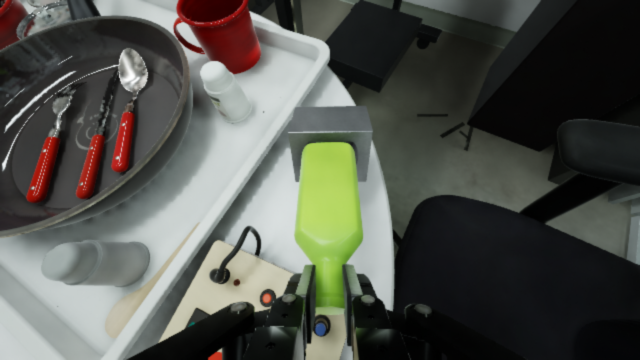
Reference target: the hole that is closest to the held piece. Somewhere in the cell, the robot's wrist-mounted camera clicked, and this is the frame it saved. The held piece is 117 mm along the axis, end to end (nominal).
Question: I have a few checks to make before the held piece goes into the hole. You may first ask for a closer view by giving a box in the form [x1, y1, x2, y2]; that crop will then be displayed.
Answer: [120, 20, 450, 350]
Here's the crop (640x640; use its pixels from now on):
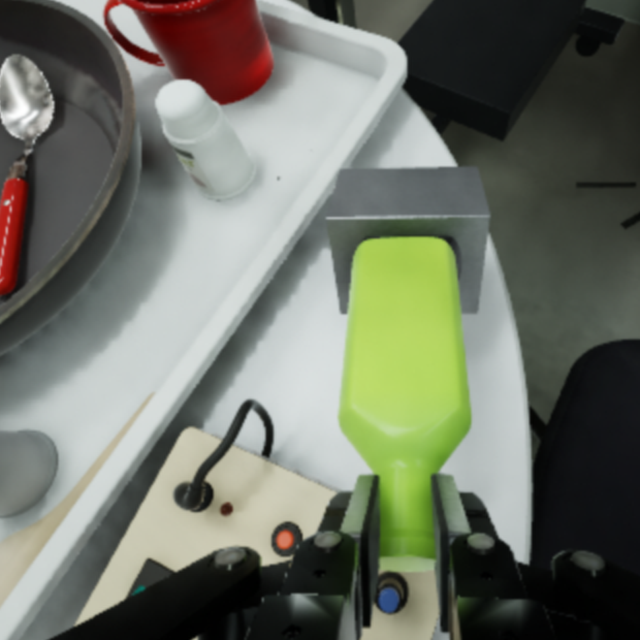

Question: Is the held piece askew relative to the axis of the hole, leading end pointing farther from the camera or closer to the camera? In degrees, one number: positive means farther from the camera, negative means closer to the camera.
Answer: -8

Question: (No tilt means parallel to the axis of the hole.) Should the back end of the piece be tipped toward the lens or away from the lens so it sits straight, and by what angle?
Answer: Toward the lens, 8°
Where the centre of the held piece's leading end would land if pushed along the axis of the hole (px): (404, 256)
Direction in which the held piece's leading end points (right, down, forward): [0.02, -0.76, 0.65]
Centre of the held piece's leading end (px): (404, 262)

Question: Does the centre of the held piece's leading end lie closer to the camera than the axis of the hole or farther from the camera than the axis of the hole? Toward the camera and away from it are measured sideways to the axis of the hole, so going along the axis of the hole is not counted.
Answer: Closer
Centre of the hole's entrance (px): (408, 266)
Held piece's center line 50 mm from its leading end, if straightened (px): (401, 344)
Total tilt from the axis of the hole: 8 degrees
